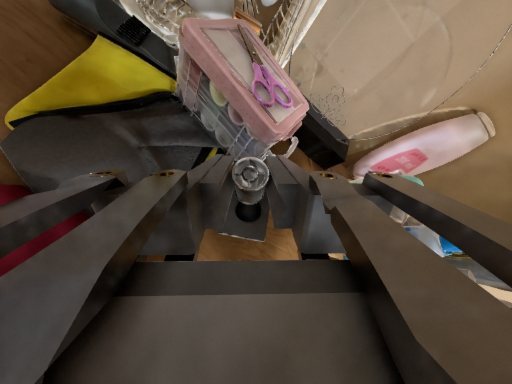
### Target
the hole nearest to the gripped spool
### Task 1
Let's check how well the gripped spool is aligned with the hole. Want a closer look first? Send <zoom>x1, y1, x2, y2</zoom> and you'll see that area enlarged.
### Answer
<zoom>210, 150, 310, 250</zoom>
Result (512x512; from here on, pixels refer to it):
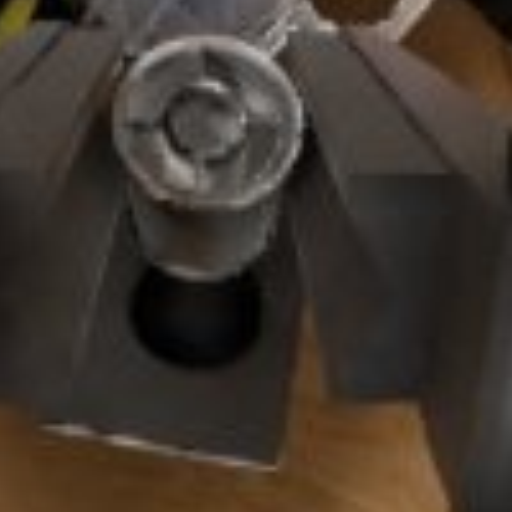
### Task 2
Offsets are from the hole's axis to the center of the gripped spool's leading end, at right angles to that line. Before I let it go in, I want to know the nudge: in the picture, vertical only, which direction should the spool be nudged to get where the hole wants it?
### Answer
Down
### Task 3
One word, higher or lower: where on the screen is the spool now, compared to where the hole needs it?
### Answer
higher
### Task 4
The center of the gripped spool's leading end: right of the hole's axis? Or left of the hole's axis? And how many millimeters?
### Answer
Right, 0.8 mm
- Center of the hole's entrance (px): (197, 296)
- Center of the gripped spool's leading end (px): (203, 207)
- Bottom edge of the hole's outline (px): (196, 369)
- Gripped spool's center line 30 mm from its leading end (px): (206, 129)
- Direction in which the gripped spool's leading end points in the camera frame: [-0.05, 0.33, 0.94]
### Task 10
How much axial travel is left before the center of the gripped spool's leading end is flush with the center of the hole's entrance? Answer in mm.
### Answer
Can't tell exactly from nearly end-on: probably 3 to 18 mm. A look from the side would settle it.
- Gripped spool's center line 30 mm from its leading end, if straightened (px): (204, 131)
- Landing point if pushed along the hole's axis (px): (202, 233)
